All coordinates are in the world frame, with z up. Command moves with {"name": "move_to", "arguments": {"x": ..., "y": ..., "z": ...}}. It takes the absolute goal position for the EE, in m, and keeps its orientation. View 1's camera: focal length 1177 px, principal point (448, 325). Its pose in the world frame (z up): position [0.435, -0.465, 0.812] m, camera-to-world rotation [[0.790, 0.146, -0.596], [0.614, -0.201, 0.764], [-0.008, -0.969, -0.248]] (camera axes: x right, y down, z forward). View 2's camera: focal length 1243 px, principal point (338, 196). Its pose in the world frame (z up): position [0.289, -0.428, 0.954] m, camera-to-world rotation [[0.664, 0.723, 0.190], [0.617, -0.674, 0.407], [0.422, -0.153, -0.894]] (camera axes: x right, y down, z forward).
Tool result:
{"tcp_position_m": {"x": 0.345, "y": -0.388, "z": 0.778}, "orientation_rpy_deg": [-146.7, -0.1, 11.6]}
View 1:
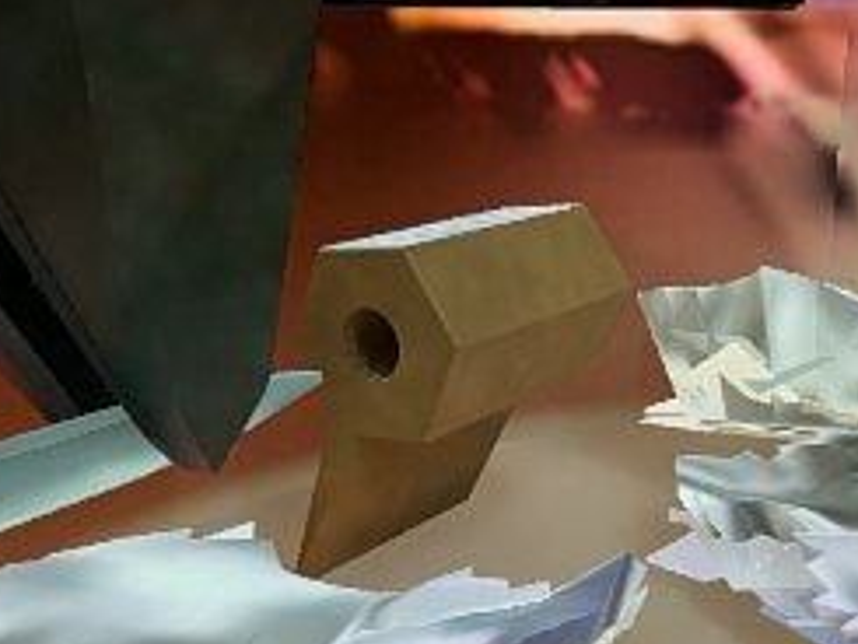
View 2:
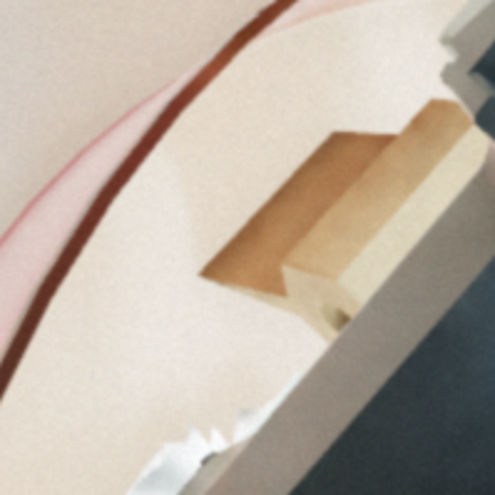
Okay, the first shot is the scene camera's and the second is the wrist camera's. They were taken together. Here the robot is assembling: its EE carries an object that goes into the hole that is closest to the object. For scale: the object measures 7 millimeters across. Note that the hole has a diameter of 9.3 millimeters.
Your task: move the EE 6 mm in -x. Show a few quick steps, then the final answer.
Now at {"x": 0.345, "y": -0.388, "z": 0.778}
Move by {"x": -0.006, "y": 0.000, "z": 0.000}
x: 0.345 - 0.006 = 0.339
y: -0.388 + 0.000 = -0.388
z: 0.778 + 0.000 = 0.778
So: {"name": "move_to", "arguments": {"x": 0.339, "y": -0.388, "z": 0.778}}
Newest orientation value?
[-146.7, -0.1, 11.6]
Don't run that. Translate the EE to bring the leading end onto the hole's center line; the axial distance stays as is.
{"name": "move_to", "arguments": {"x": 0.344, "y": -0.388, "z": 0.780}}
